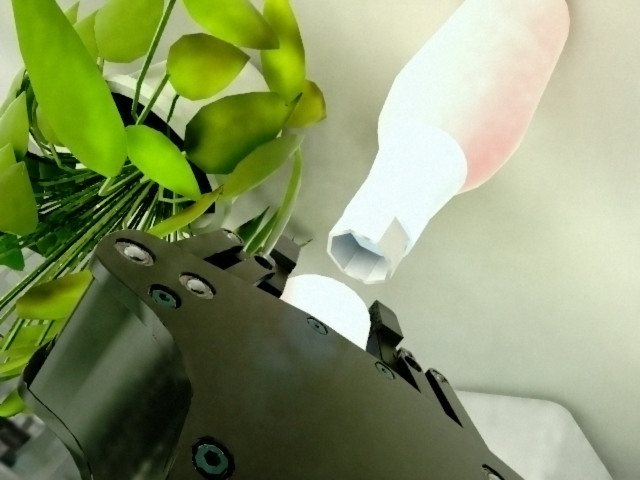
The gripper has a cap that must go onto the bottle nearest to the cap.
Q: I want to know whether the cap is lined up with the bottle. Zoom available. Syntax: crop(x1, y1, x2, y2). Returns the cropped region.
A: crop(230, 180, 430, 380)
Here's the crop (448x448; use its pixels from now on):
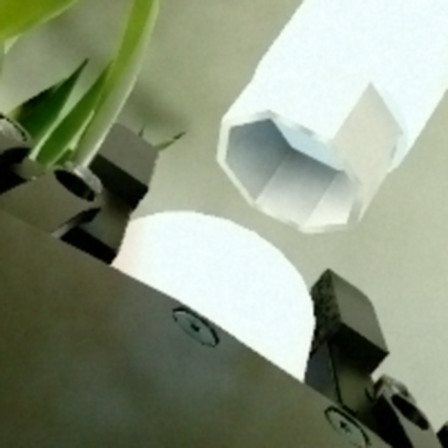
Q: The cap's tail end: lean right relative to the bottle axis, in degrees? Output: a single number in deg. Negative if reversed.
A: 9
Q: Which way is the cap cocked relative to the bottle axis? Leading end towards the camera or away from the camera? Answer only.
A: Away
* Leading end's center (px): (198, 307)
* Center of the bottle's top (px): (288, 175)
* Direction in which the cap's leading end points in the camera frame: [0.24, -0.51, 0.83]
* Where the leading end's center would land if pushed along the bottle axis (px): (287, 174)
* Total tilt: 23°
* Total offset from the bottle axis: 0.1 mm
